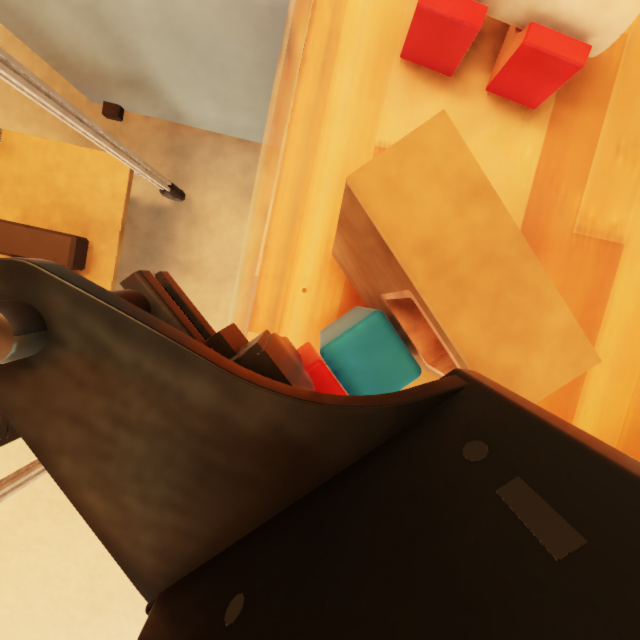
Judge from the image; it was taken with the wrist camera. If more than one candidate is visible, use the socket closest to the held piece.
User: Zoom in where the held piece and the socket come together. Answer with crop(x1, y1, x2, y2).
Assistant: crop(250, 240, 530, 520)
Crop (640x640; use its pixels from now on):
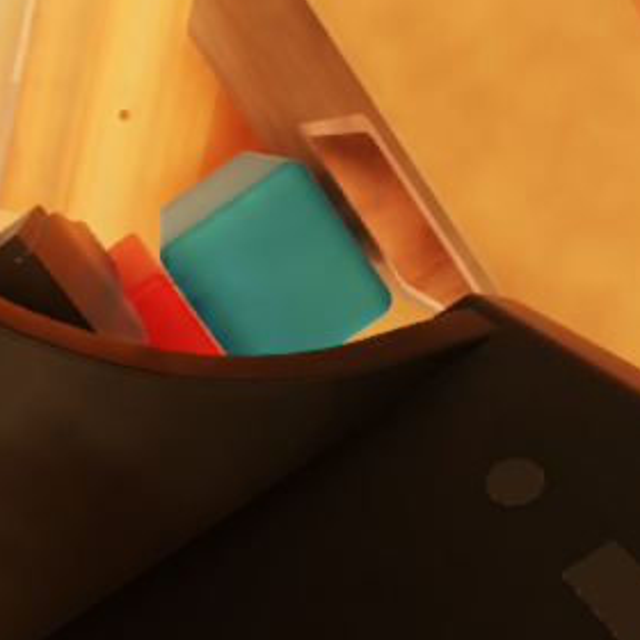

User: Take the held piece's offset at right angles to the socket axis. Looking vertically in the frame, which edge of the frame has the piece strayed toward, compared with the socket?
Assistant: The top edge

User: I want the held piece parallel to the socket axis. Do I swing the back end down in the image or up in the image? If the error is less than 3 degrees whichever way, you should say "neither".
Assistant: up

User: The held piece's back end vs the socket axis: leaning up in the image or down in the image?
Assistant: down

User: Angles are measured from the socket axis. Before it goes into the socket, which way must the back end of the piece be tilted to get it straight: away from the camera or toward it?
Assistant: The back end must be tilted 5° away from the camera.

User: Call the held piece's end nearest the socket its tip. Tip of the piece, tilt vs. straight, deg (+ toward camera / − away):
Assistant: -5°

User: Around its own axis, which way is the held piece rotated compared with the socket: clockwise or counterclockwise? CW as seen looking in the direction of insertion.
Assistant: clockwise

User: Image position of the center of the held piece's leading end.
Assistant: (203, 324)

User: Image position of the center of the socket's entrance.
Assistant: (390, 221)

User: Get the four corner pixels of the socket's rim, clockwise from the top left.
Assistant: (306, 135), (369, 131), (508, 344), (404, 283)

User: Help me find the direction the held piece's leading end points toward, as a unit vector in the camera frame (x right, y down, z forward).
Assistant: [0.80, -0.59, 0.06]

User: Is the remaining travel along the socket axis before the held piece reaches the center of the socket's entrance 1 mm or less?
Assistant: no

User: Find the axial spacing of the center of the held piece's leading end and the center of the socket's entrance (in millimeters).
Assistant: 29.6 mm

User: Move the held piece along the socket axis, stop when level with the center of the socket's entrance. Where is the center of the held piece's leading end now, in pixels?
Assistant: (379, 207)

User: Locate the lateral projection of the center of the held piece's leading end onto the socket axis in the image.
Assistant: (212, 339)
